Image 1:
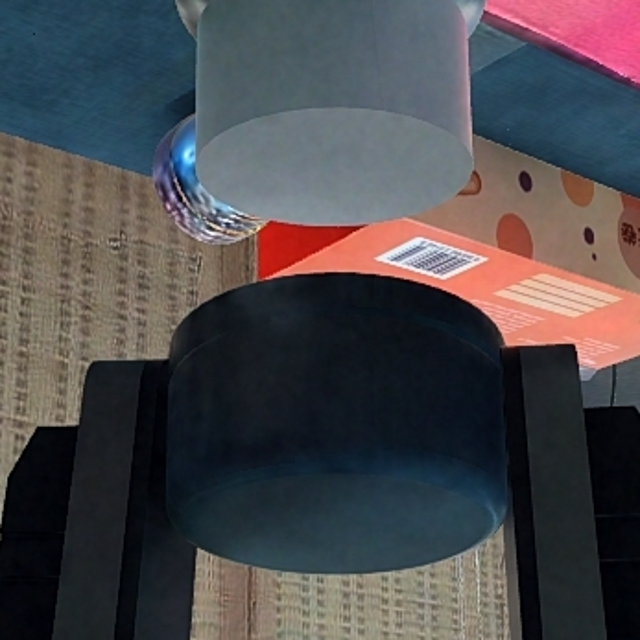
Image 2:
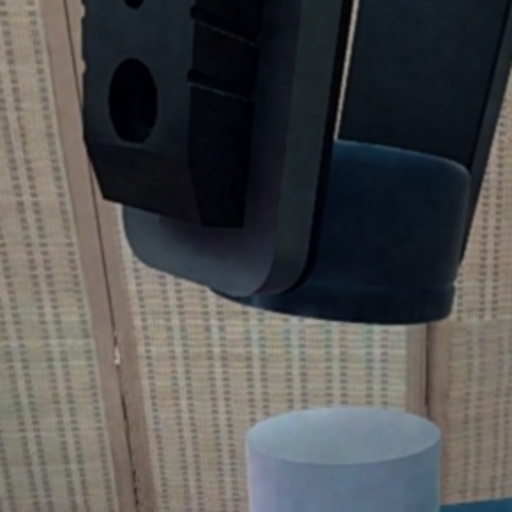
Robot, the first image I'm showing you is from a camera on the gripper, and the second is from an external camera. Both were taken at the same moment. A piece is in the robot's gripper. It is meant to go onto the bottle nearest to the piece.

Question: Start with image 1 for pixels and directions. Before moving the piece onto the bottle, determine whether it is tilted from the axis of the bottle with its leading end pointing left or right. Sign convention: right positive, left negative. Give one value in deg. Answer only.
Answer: 1
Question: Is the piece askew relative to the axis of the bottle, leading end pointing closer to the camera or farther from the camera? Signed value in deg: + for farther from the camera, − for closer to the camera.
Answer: 9
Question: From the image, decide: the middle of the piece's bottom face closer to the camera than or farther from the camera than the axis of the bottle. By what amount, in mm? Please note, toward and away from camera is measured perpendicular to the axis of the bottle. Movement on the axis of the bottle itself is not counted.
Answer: Farther, 2 mm
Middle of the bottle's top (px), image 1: [334, 174]
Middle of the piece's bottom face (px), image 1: [338, 352]
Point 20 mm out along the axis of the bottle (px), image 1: [338, 369]
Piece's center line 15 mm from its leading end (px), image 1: [338, 500]
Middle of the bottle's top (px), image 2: [342, 429]
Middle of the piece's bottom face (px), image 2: [330, 299]
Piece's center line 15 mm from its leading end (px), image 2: [343, 176]
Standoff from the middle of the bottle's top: 18 mm
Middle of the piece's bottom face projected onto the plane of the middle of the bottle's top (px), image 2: [332, 427]
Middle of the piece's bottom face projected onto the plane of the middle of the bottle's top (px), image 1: [335, 181]
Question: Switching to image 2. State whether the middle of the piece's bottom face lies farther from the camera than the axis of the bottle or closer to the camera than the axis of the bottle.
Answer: Farther
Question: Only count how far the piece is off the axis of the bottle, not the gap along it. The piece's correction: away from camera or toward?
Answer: Toward the camera.
